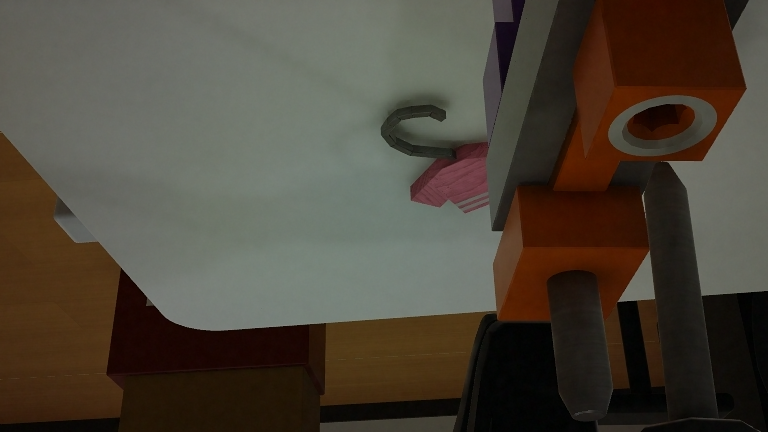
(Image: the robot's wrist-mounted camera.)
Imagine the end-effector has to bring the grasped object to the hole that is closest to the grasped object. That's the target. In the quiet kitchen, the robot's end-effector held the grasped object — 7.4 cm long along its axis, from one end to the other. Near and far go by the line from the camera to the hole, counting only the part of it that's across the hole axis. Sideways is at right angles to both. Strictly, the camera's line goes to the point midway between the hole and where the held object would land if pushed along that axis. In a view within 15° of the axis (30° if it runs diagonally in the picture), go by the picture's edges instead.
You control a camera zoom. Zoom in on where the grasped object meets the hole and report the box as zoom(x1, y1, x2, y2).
zoom(398, 30, 768, 400)
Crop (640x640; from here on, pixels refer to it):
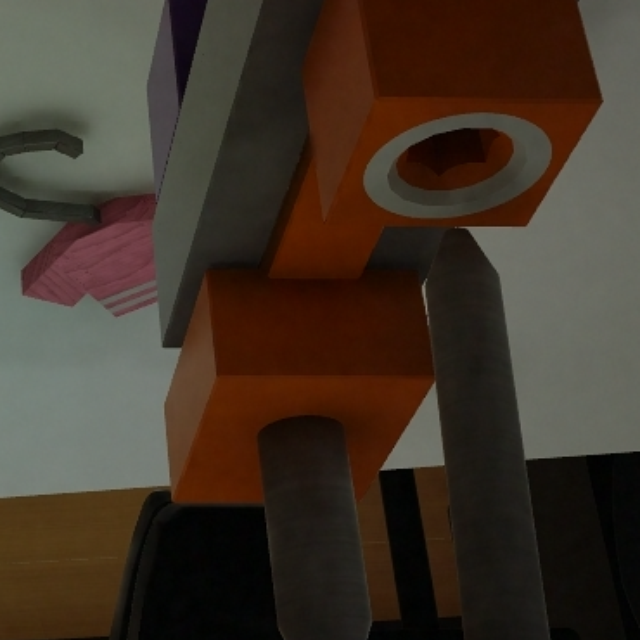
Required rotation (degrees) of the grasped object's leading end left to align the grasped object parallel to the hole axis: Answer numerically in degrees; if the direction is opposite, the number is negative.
3.2
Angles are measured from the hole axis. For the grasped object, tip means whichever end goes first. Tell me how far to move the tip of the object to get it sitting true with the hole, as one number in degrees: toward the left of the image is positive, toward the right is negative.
3.2°
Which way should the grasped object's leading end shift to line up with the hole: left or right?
right
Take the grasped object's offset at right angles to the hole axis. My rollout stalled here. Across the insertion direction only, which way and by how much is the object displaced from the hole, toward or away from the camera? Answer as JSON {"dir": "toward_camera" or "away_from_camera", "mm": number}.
{"dir": "away_from_camera", "mm": 5.3}
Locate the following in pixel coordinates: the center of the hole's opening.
(456, 168)
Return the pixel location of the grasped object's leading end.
(455, 231)
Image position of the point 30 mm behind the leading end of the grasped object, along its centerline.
(498, 569)
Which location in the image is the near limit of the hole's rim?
(449, 133)
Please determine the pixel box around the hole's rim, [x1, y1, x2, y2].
[393, 132, 520, 202]
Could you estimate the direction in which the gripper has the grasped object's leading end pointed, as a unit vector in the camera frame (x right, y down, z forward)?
[0.04, -0.87, 0.49]
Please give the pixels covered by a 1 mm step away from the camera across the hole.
6.7
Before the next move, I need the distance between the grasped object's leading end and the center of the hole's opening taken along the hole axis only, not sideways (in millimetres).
2.7 mm
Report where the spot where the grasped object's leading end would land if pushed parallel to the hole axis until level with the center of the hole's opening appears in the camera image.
(450, 204)
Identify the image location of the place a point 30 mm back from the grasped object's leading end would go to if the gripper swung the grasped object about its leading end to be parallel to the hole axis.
(521, 568)
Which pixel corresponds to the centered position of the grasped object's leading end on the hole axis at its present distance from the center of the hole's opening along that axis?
(462, 196)
